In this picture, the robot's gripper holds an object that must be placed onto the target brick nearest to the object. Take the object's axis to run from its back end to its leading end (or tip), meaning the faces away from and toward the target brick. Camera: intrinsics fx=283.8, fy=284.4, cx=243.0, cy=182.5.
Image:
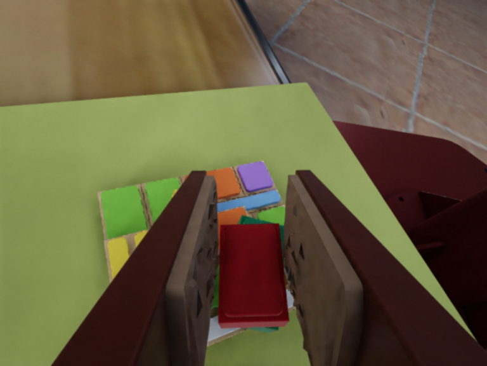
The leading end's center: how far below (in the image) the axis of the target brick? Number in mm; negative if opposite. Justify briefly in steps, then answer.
Leading end at (250, 278), target brick at (260, 265)
Gap along the axis ≈ 4.5 mm
Pushed straight on, it lands at (247, 282)
Its miss has a component of 18.2 px toward the bottom of the picture
Scale that way ≈ 3.48 px/mm
Offset = 18.2 / 3.48 = 5.2 mm
Answer: 5.2

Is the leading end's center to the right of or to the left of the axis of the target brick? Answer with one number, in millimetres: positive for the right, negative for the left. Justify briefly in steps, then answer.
Leading end at (250, 278), target brick at (260, 265)
Gap along the axis ≈ 4.5 mm
Pushed straight on, it lands at (247, 282)
Its miss has a component of 13.4 px to the left
Scale that way ≈ 3.32 px/mm
Offset = 13.4 / 3.32 = 4.0 mm
Answer: -4.0

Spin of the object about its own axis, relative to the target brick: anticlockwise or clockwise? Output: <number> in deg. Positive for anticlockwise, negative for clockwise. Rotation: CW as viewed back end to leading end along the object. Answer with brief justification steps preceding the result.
Across its leading end, its midline runs from (222, 279) to (279, 278)
Matched to the target brick, that would run from (222, 274) to (279, 283)
So it's rolled about 11° anticlockwise
Answer: 11

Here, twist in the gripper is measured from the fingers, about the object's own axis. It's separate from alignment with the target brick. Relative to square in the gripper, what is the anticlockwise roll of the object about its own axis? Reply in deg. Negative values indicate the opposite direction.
1

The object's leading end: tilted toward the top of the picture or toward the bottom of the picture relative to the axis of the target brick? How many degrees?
1° down

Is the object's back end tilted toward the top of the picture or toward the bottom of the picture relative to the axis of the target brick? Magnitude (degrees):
1° up

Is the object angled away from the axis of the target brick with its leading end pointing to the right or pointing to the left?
right

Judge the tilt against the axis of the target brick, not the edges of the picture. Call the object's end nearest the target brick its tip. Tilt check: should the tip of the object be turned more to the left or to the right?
left

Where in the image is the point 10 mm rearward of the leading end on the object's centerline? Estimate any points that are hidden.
(251, 267)

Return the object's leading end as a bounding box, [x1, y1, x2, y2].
[221, 237, 284, 328]

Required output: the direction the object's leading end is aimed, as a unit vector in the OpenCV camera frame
[0.01, 0.55, 0.83]
